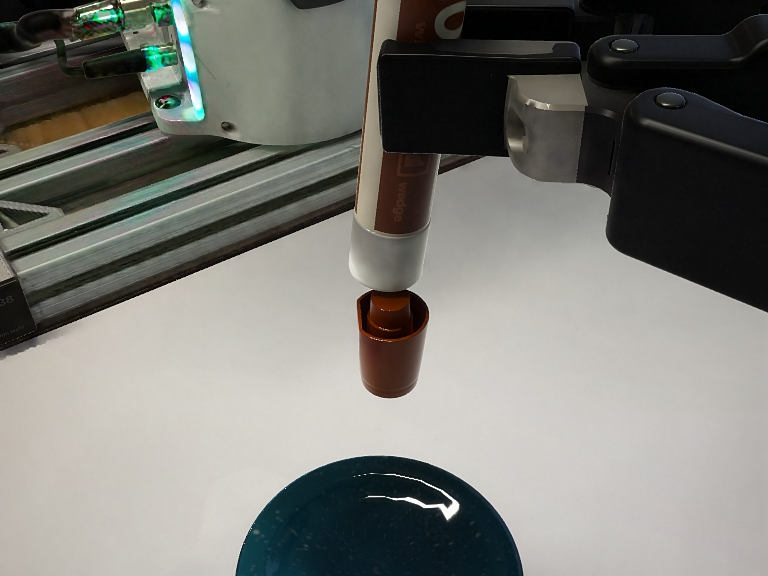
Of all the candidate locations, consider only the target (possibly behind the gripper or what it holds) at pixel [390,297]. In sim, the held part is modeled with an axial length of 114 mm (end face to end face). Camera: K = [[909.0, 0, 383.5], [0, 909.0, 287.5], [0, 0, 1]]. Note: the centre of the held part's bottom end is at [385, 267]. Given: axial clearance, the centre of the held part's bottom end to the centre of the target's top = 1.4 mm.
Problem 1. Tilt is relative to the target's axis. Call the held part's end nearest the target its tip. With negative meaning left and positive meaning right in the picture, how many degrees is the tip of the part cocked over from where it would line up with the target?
-6°
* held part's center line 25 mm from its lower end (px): [396, 183]
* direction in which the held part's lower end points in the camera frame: [-0.10, 0.74, 0.67]
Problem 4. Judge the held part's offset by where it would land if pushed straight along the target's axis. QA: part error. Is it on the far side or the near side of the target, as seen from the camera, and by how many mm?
Far side, 9.0 mm
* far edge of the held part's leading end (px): [385, 243]
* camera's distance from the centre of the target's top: 21.3 cm
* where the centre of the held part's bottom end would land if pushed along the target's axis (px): [385, 271]
